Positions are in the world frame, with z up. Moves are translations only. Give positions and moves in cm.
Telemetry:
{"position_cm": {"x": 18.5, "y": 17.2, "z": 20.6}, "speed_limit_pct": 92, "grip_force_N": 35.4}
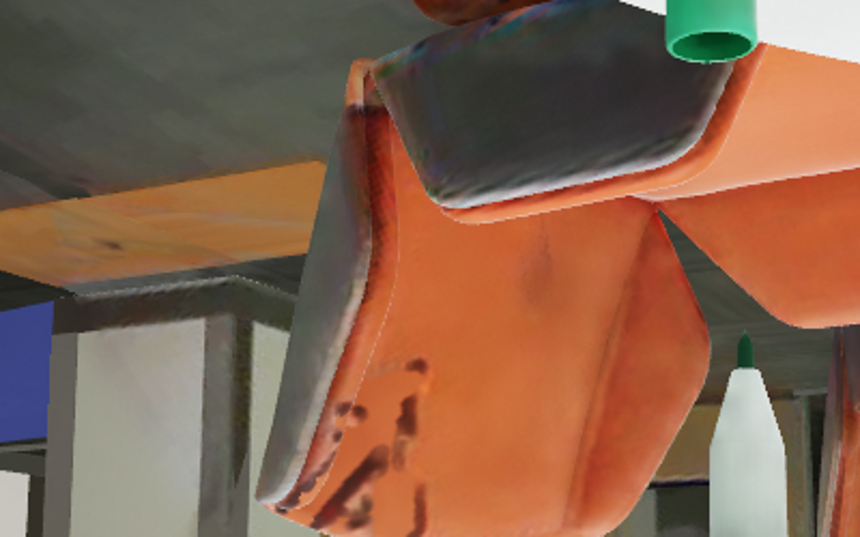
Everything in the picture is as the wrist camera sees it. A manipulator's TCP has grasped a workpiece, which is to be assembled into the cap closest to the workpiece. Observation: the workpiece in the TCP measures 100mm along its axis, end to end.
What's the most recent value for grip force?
35.4 N

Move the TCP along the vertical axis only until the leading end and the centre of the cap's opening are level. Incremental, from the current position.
{"x": 0.0, "y": 0.0, "z": -3.4}
